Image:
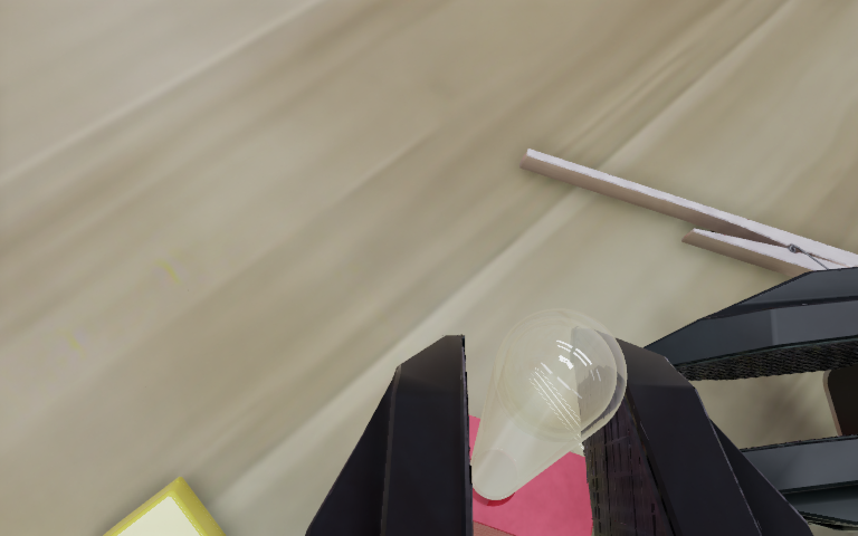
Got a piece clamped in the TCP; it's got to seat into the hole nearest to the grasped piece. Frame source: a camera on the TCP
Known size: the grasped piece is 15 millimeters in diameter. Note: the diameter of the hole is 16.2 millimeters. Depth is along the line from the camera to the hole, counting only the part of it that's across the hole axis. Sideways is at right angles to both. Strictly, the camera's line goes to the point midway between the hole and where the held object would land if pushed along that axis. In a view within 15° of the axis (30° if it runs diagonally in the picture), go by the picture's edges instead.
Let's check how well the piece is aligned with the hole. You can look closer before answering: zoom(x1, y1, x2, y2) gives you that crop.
zoom(440, 346, 630, 536)
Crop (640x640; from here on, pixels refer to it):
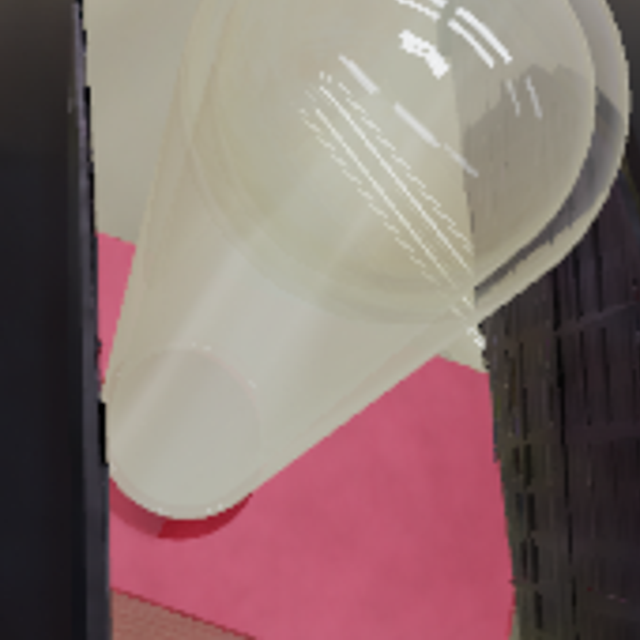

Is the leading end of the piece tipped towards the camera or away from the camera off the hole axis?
Away

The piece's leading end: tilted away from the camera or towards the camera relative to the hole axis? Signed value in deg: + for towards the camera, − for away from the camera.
-14
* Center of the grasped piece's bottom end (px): (184, 427)
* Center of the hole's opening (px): (173, 442)
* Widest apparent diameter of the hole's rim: 195 px
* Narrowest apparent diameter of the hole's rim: 177 px
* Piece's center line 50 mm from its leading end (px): (219, 372)
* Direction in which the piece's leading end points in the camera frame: [0.04, 0.33, 0.94]
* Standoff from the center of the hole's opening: 4 mm
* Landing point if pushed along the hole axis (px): (170, 434)
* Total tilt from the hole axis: 14°
